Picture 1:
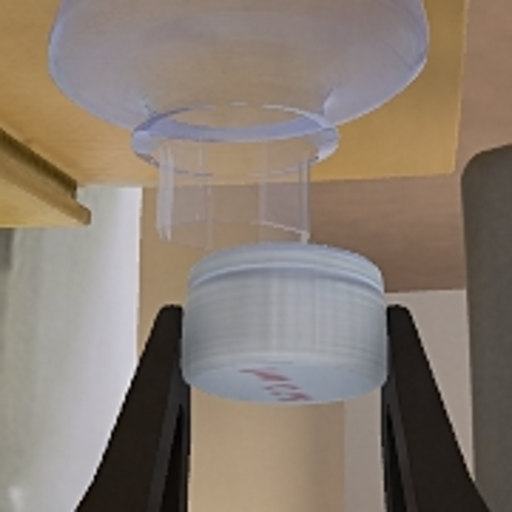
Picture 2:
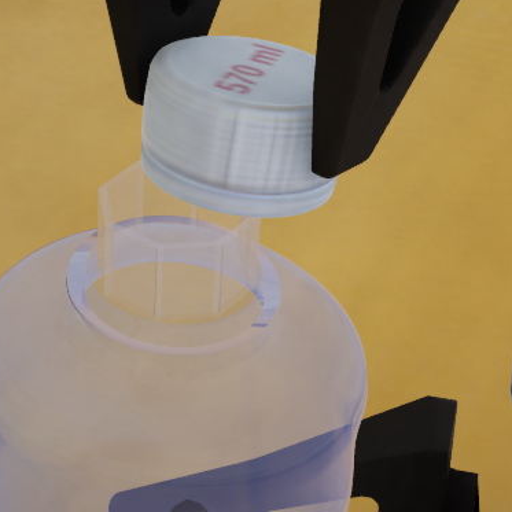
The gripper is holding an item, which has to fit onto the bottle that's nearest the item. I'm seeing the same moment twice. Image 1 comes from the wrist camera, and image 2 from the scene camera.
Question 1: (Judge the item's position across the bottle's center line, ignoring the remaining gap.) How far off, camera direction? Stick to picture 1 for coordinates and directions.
4 mm too close to the camera.

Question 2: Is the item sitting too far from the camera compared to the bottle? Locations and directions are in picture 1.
No

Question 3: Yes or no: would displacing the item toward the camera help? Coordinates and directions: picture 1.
No

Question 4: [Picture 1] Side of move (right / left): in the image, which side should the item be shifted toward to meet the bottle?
Left

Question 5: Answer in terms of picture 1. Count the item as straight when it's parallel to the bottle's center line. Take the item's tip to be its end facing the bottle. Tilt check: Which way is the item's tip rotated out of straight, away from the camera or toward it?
The tip is rotated 11.2° away from the camera.

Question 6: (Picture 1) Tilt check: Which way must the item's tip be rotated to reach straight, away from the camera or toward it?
The tip must be rotated 11.2° toward the camera.

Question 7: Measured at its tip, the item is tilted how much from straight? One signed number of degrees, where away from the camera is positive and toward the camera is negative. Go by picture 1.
+11.2°
